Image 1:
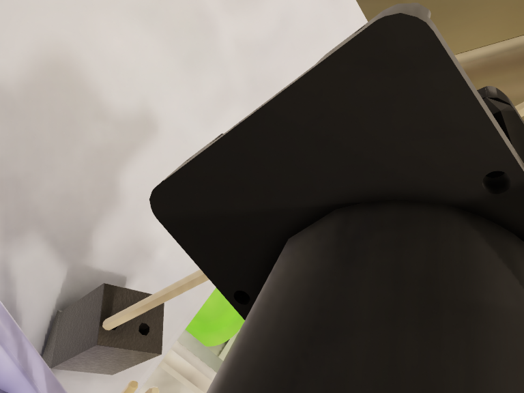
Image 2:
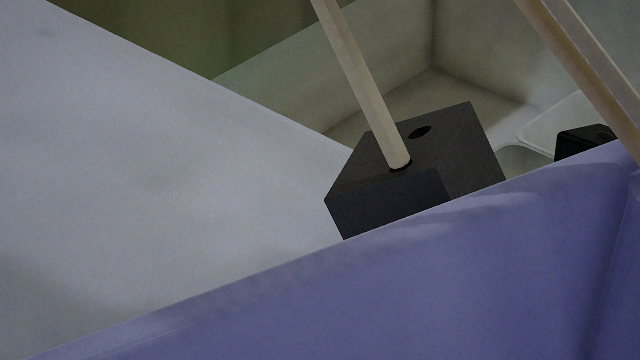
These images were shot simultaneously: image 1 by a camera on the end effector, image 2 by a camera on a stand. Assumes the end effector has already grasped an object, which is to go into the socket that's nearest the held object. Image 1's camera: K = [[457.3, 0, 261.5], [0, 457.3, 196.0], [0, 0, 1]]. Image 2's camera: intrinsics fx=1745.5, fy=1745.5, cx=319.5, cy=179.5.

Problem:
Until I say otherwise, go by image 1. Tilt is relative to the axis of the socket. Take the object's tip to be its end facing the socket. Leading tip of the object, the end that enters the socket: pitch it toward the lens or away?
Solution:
Away

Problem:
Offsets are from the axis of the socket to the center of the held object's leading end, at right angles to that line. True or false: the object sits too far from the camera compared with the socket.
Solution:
False
